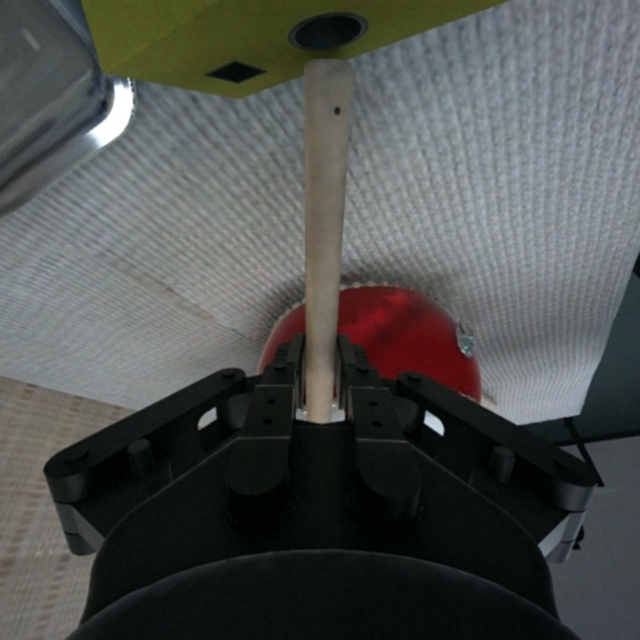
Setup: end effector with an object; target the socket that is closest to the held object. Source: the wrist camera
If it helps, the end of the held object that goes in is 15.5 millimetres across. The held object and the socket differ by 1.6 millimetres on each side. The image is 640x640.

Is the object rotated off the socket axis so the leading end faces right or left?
Right
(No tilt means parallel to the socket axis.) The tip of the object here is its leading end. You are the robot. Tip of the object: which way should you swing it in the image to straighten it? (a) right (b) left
b
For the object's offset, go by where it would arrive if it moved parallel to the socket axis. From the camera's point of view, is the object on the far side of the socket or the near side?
The far side
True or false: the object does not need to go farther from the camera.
True
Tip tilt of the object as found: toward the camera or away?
As found, the tip is tilted 9° toward the camera.
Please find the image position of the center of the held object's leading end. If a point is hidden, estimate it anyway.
(328, 60)
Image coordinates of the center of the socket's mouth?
(328, 33)
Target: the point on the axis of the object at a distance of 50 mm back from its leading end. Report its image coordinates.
(324, 222)
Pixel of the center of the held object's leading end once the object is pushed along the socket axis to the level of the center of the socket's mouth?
(327, 47)
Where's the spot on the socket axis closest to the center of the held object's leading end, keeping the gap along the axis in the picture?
(329, 48)
